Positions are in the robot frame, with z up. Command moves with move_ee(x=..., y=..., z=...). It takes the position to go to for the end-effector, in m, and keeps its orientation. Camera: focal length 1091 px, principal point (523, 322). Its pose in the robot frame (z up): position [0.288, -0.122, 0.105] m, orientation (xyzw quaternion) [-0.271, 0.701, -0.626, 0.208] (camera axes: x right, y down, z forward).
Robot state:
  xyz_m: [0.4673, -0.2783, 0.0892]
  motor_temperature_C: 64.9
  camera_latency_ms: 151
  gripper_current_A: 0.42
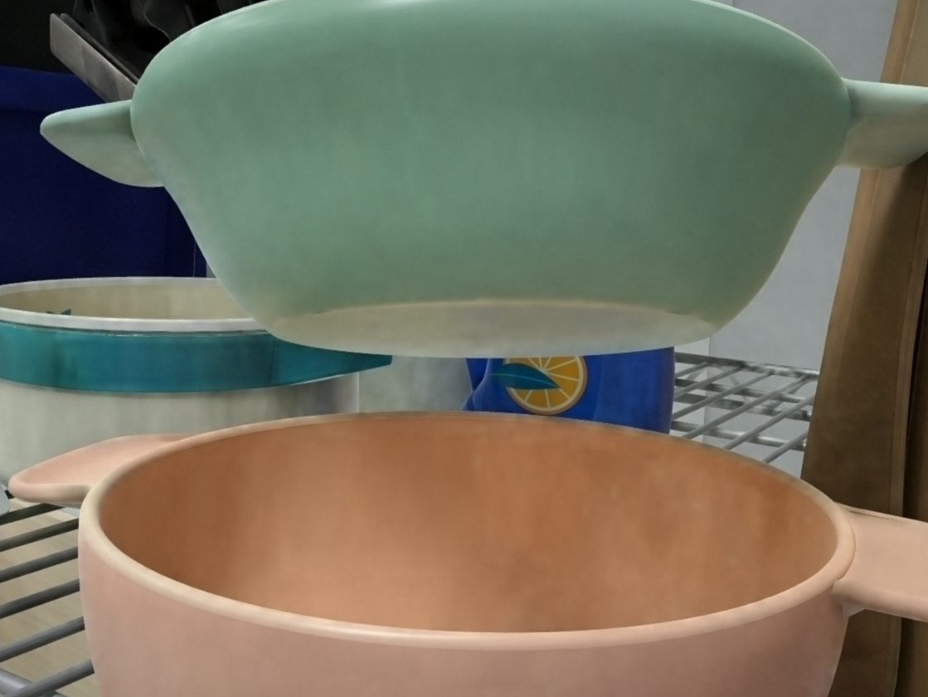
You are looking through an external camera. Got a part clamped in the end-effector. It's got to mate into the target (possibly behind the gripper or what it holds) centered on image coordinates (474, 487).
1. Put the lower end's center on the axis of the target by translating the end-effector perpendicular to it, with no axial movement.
move_ee(x=0.4601, y=-0.2668, z=0.0892)
